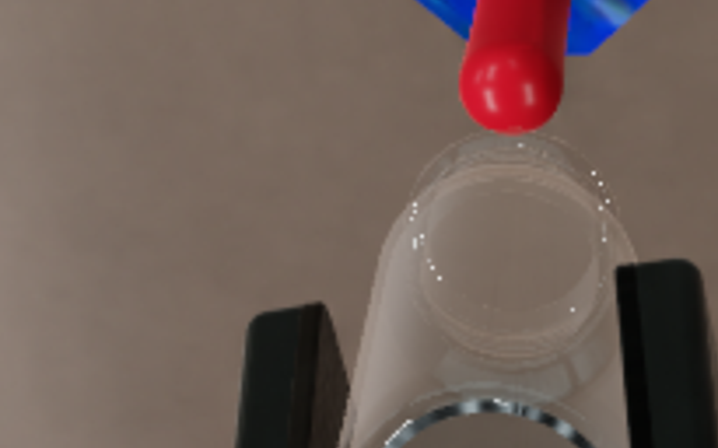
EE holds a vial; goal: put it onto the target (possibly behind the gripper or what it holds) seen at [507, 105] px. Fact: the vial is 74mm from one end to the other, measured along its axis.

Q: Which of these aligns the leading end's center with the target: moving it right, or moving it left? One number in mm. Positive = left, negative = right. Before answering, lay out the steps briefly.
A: Leading end at [512, 228], target at [507, 105]
Gap along the axis ≈ 30.0 mm
Pushed straight on, it lands at [531, 93]
Its miss has a component of 21.6 px right
Scale that way ≈ 8.39 px/mm
Offset = 21.6 / 8.39 = 2.6 mm
Final answer: 2.6
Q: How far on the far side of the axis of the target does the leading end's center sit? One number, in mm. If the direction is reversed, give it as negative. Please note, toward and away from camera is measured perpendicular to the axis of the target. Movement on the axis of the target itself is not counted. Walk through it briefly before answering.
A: Leading end at [512, 228], target at [507, 105]
Gap along the axis ≈ 30.0 mm
Pushed straight on, it lands at [531, 93]
Its miss has a component of 15.8 px to the near side
Scale that way ≈ 7.24 px/mm
Offset = 15.8 / 7.24 = 2.2 mm
Final answer: -2.2
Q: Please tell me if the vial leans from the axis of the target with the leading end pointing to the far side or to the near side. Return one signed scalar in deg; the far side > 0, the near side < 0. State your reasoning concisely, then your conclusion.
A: If it were straight, the vial would be seen about 33° from end-on
It's seen about 20° from end-on
Its back end leans 33 - 20 = 13° to the near side, so its leading end points to the far side
Final answer: 13
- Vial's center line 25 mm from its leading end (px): [506, 314]
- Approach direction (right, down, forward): [0.18, -0.39, 0.90]
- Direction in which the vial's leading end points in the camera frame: [0.13, -0.17, 0.98]
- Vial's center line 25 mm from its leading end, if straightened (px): [492, 365]
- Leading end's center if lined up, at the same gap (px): [486, 241]
